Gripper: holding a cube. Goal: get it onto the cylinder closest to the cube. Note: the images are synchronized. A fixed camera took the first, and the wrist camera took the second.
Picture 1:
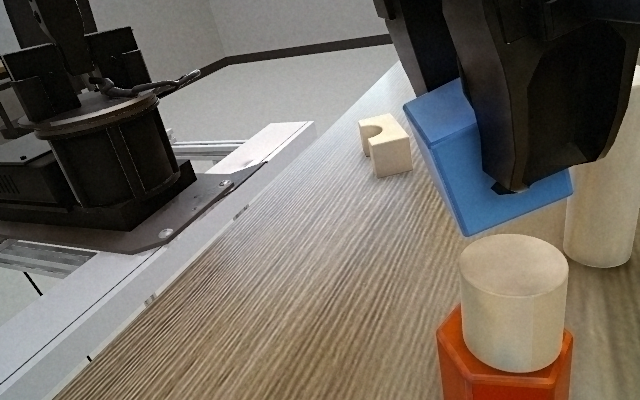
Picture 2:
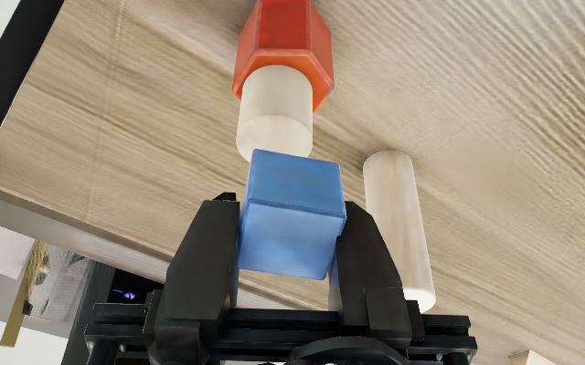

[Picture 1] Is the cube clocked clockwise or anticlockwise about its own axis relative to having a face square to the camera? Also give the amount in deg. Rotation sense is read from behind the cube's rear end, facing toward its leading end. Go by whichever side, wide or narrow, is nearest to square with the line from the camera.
Anticlockwise, 12°
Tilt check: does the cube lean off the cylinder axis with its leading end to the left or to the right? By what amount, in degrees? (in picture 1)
Right, 13°
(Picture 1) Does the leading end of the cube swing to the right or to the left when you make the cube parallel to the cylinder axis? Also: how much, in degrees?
Left, 13°
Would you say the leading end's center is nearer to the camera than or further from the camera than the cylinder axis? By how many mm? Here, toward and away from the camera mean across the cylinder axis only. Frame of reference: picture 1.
Further, 4.5 mm
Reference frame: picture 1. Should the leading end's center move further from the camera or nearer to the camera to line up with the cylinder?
Nearer
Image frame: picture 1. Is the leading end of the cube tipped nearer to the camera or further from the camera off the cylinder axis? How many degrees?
Further, 8°
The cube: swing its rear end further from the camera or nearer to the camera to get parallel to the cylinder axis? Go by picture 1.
Further
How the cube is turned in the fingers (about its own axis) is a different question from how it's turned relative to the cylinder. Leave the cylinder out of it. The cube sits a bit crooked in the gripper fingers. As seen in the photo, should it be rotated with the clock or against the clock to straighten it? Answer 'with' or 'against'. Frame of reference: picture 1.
against
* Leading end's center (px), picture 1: (496,189)
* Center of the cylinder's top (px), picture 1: (511,261)
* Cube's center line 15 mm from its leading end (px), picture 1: (481,144)
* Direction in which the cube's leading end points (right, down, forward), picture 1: [0.44, 0.76, 0.47]
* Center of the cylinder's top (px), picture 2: (274,144)
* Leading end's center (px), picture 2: (288,187)
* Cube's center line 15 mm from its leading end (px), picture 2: (288,215)
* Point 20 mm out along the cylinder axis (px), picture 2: (272,185)
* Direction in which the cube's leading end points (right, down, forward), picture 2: [0.00, -0.58, 0.81]
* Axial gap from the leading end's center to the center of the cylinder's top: 21.2 mm
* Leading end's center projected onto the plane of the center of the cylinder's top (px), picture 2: (289,144)
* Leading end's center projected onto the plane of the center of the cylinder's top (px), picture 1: (497,251)
